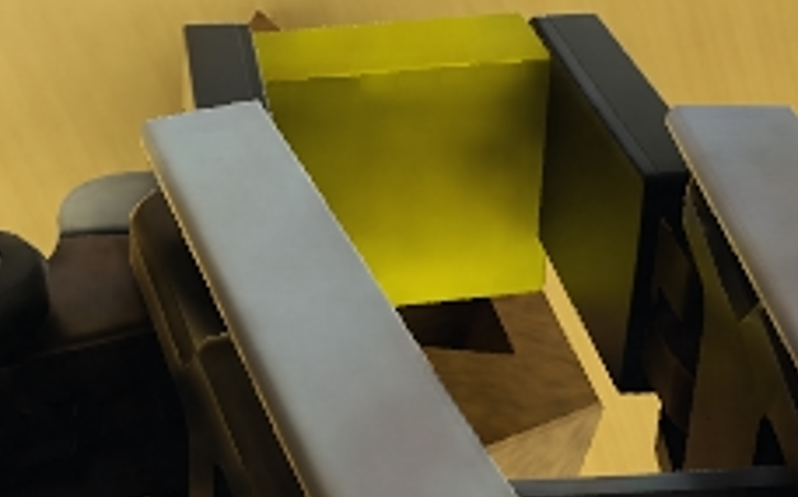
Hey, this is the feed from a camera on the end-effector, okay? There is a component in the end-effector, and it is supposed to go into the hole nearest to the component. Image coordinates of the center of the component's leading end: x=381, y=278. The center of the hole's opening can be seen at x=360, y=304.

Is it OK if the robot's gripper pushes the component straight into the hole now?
Not yet. Swing the component's rear end 12.2 degrees right, pivoting on its leading end. Twist it 2.6 degrees clockwise, as seen from its rear end. Shift the component 1.3 mm left and 7.9 mm farther from the camera. Then push it straight in.
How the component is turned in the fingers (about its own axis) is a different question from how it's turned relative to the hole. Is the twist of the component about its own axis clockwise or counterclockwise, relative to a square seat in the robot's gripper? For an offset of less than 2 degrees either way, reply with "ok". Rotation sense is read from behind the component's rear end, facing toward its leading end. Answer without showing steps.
counterclockwise
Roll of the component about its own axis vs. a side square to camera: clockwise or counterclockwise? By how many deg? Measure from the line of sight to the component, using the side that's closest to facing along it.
16.7 degrees counterclockwise
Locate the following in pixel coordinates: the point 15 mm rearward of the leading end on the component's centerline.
x=385, y=151
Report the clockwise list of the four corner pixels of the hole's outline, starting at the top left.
x=209, y=255, x=483, y=283, x=517, y=355, x=225, y=328
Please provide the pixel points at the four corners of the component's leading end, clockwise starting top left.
x=222, y=262, x=505, y=234, x=546, y=293, x=244, y=325
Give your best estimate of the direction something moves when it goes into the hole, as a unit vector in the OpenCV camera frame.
[-0.18, 0.88, 0.44]
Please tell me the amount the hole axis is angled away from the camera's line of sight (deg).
57.4
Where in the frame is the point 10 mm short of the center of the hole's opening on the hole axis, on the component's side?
x=382, y=231
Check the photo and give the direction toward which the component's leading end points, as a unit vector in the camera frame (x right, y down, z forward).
[0.02, 0.91, 0.40]
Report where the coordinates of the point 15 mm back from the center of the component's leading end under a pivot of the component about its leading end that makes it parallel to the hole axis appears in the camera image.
x=416, y=157
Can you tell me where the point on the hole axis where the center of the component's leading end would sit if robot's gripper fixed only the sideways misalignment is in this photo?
x=380, y=238
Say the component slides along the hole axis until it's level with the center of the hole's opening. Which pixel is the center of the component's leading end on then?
x=360, y=346
